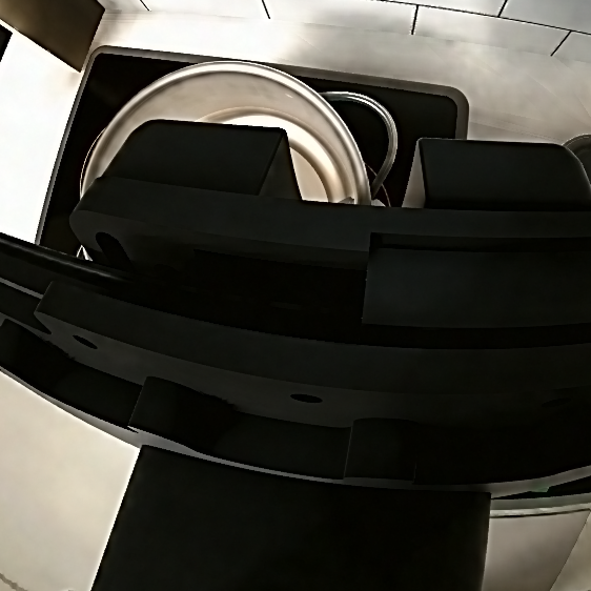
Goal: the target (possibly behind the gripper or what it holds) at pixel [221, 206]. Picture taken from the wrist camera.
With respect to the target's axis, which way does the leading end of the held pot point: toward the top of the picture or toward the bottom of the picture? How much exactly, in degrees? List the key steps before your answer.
Leading end at x=244, y=218
10 mm back along its center line: x=239, y=216
If it were straight, that would be at x=239, y=216
The difference has a component of 0.4 px toward the bottom of the picture
At about 2.09 px/mm, that's 0.4 / 2.09 = 0.2 mm
Its rear end leans asin(0.2 / 10) = 1° that way, so its leading end points toward the top of the picture
Final answer: 1 degree up

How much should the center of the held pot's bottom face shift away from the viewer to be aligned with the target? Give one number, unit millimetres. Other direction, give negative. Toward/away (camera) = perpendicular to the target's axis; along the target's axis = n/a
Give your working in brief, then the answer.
Leading end at x=244, y=218, target at x=221, y=206
Gap along the axis ≈ 42.2 mm
Pushed straight on, it lands at x=263, y=224
Its miss has a component of 46.5 px toward the viewer
Scale that way ≈ 1.61 px/mm
Offset = 46.5 / 1.61 = 28.9 mm
Final answer: 28.9

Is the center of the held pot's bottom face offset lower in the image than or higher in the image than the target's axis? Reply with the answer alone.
lower

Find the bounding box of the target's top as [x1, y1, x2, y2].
[31, 52, 458, 397]
